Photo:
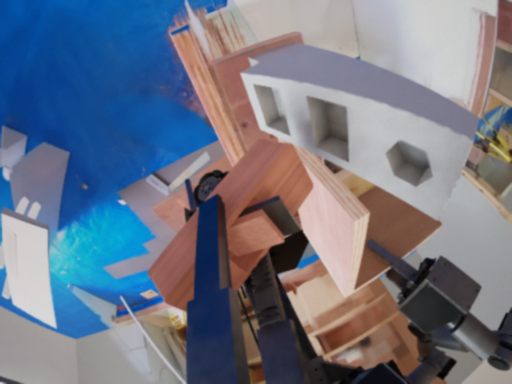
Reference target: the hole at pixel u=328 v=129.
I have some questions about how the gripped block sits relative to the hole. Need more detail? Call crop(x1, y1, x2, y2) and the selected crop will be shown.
crop(80, 30, 390, 340)
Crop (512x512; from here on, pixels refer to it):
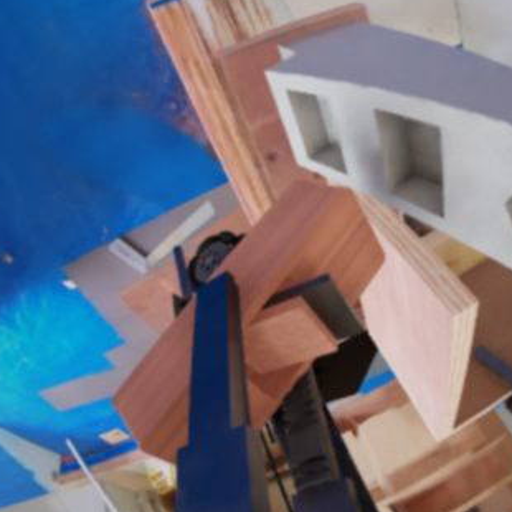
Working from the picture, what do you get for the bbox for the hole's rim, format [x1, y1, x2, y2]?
[373, 107, 444, 219]
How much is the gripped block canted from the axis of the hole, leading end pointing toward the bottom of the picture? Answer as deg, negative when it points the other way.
-11
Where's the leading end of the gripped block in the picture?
[342, 218]
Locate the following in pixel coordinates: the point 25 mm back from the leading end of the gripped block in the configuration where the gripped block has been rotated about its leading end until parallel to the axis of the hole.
[295, 256]
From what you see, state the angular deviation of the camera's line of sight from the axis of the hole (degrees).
51
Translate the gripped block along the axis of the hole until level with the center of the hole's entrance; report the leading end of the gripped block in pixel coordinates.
[384, 183]
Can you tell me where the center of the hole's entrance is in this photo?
[411, 164]
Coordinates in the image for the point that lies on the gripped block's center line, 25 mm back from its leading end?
[304, 265]
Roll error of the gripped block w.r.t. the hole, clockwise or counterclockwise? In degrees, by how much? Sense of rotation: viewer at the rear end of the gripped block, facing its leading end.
10° counterclockwise
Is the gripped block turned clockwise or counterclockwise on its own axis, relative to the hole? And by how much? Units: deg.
10° counterclockwise
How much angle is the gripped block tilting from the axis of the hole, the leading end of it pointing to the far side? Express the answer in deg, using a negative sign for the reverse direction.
1
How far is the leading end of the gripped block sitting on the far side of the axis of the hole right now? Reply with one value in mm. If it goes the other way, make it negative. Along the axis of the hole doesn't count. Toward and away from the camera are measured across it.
22.5
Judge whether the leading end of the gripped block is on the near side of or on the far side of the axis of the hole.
far side
